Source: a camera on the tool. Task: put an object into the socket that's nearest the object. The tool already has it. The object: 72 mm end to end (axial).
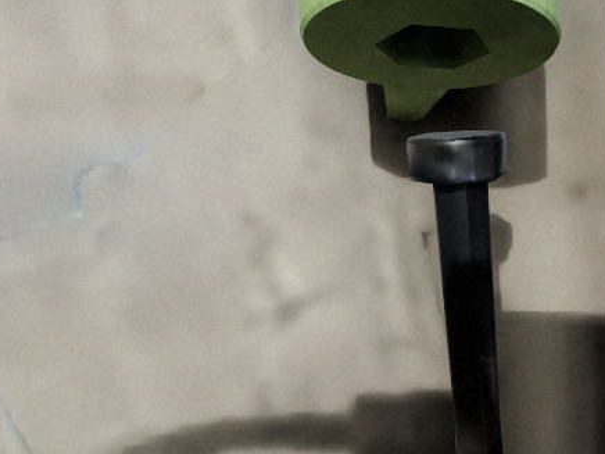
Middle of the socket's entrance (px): [434, 48]
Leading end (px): [456, 134]
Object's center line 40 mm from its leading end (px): [476, 402]
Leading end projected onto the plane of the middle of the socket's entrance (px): [452, 48]
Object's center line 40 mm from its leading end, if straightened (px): [471, 435]
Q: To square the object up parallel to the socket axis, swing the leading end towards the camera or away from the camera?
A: Away
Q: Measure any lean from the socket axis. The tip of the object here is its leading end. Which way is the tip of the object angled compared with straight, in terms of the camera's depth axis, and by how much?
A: Toward the camera, 17.9°
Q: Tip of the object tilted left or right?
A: Left
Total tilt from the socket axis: 18.0°
